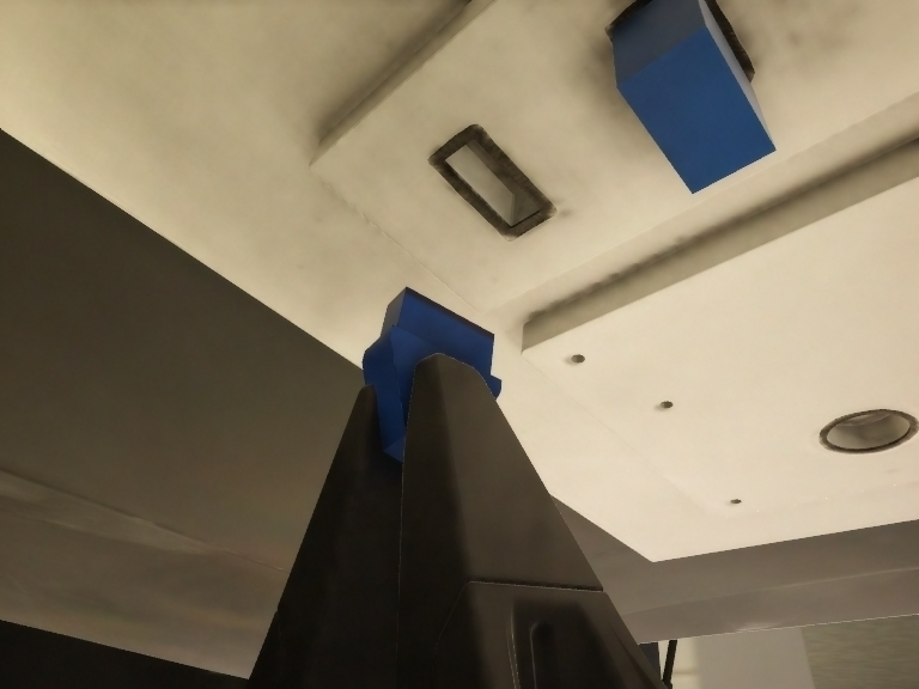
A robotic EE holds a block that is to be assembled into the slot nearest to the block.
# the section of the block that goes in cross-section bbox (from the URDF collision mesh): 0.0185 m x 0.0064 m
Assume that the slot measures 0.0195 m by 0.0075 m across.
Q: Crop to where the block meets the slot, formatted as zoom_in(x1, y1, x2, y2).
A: zoom_in(260, 150, 570, 460)
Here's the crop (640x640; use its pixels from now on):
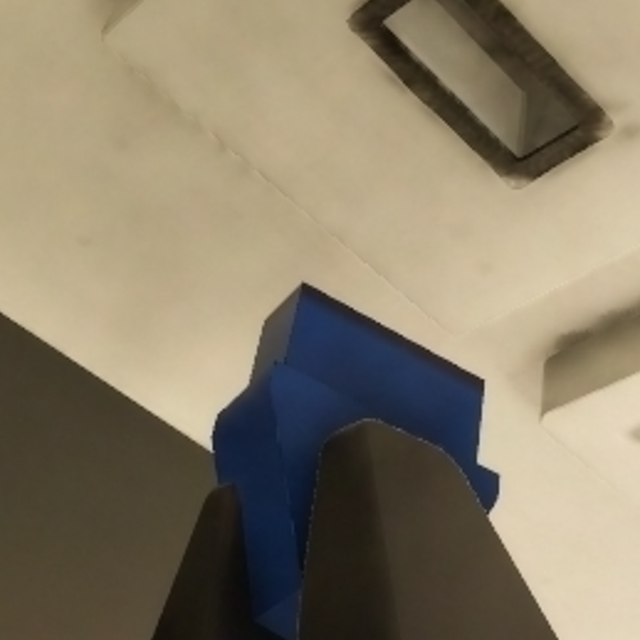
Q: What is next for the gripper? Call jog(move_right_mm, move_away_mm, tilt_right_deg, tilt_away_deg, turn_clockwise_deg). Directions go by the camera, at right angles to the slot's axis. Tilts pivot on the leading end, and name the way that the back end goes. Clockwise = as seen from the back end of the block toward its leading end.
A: jog(5.5, -12.0, 0, -1, 12)
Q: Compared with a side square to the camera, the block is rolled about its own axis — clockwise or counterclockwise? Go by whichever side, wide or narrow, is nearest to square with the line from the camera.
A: Clockwise
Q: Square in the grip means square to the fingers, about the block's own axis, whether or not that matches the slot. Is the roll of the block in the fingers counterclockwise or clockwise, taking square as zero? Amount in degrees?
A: Counterclockwise, 13°
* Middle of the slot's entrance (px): (483, 76)
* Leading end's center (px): (376, 351)
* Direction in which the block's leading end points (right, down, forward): [0.11, -0.79, 0.61]
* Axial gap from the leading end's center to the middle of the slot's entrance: 23.3 mm
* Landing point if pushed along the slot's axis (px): (408, 170)
